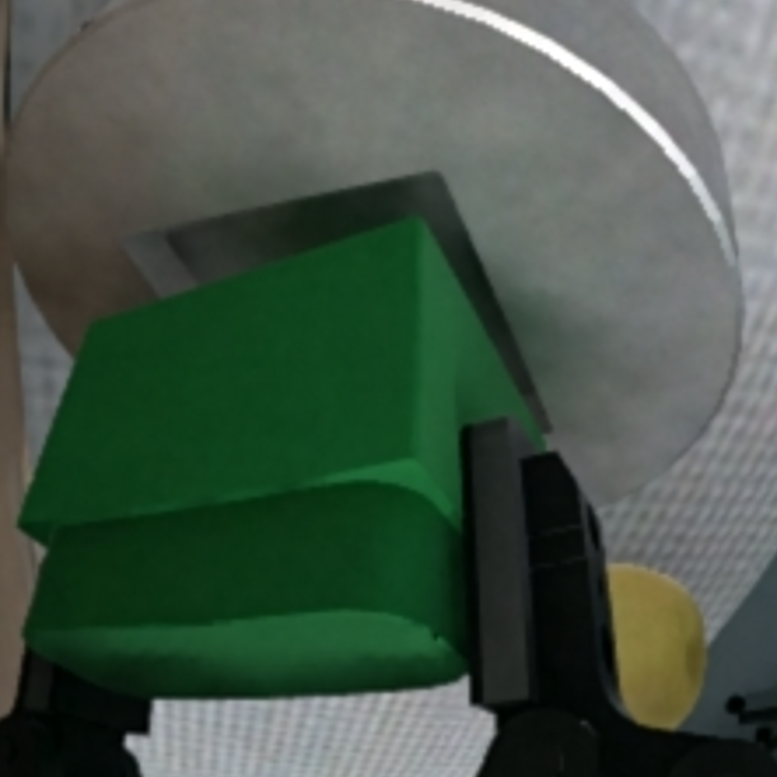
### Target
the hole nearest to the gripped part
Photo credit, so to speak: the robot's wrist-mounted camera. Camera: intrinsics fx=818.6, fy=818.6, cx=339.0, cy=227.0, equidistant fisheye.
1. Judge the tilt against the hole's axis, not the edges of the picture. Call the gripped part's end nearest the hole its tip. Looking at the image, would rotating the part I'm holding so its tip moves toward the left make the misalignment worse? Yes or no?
Yes

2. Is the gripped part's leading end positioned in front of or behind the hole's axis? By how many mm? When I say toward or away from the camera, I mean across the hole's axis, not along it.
3.1 mm behind

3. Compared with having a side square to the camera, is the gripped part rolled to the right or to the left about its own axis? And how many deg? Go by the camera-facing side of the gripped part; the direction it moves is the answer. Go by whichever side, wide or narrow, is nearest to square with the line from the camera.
32° left

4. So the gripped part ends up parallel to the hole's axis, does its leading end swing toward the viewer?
Yes
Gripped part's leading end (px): (327, 392)
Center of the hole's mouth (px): (339, 340)
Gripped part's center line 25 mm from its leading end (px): (312, 515)
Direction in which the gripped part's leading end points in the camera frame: [0.08, -0.65, 0.75]
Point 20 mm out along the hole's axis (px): (307, 428)
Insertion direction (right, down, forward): [0.27, -0.64, 0.72]
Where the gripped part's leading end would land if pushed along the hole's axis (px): (342, 352)
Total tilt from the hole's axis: 11°
